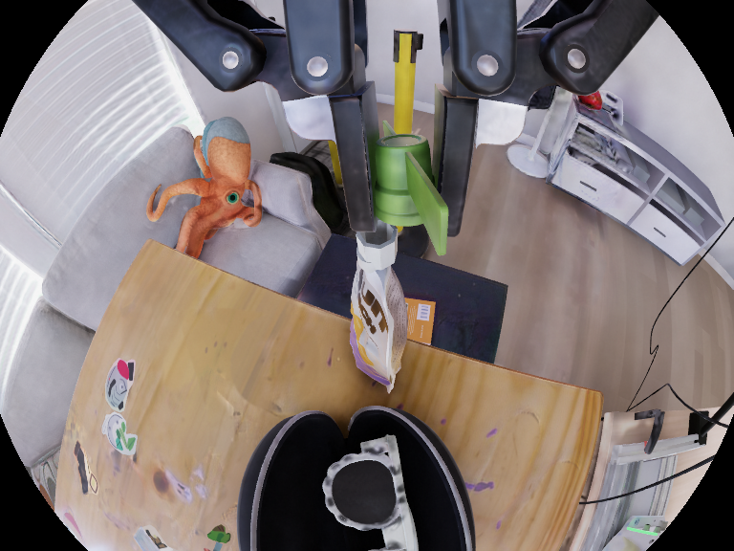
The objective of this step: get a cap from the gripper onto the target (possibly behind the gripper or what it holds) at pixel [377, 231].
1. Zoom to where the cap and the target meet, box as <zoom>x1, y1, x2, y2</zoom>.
<zoom>320, 120, 480, 280</zoom>
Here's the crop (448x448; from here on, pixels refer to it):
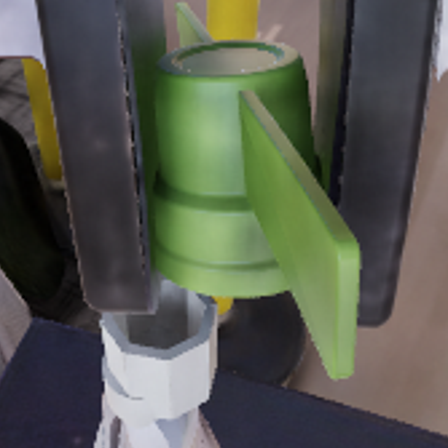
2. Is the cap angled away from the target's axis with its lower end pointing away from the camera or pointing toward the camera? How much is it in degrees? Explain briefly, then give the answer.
If it were straight, the cap would be seen about 43° from end-on
It's seen about 60° from end-on
Its upper end leans 60 - 43 = 17° away from the camera, so its lower end points toward the camera
So: Toward, 17 degrees
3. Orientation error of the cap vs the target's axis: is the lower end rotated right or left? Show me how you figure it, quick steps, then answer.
Lower end at (244, 250)
20 mm back along its center line: (225, 55)
If it were straight, that would be at (254, 85)
The difference has a component of 25.2 px left
At about 12.1 px/mm, that's 25.2 / 12.1 = 2.1 mm
Its upper end leans asin(2.1 / 20) = 6° that way, so its lower end points right
So: Right
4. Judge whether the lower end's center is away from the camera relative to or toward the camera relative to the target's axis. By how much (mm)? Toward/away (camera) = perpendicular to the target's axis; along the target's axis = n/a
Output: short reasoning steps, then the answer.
Lower end at (244, 250), target at (159, 312)
Gap along the axis ≈ 7.8 mm
Pushed straight on, it lands at (240, 298)
Its miss has a component of 14.4 px away from the camera
Scale that way ≈ 7.34 px/mm
Offset = 14.4 / 7.34 = 2.0 mm
So: Away, 2.0 mm
